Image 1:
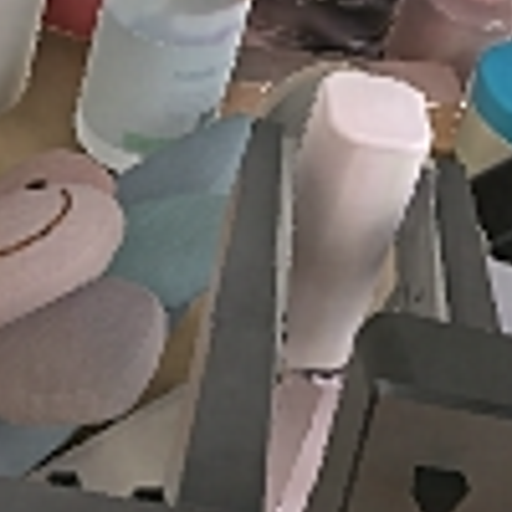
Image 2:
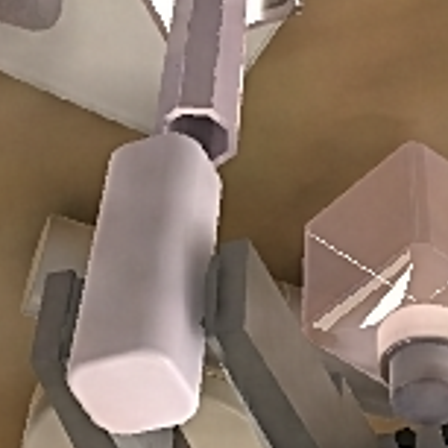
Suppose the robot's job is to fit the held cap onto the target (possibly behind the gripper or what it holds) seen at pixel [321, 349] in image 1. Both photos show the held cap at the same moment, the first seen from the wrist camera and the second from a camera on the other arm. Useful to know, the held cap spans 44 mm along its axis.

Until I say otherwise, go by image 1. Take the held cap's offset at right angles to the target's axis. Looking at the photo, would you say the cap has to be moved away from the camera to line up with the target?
Yes

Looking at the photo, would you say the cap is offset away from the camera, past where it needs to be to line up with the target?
No
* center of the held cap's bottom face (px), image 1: (298, 326)
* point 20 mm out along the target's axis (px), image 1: (356, 256)
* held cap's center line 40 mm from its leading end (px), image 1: (370, 124)
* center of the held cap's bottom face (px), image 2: (165, 172)
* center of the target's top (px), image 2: (195, 139)
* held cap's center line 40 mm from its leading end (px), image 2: (134, 375)
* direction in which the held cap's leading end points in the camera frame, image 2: [0.11, -0.54, 0.84]
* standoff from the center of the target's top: 5 mm
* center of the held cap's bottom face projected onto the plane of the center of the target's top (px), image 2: (168, 150)
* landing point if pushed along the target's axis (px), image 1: (290, 350)

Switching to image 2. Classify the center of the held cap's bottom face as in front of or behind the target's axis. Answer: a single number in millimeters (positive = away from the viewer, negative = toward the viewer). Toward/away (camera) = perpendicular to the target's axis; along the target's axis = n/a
+3

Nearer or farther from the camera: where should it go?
nearer
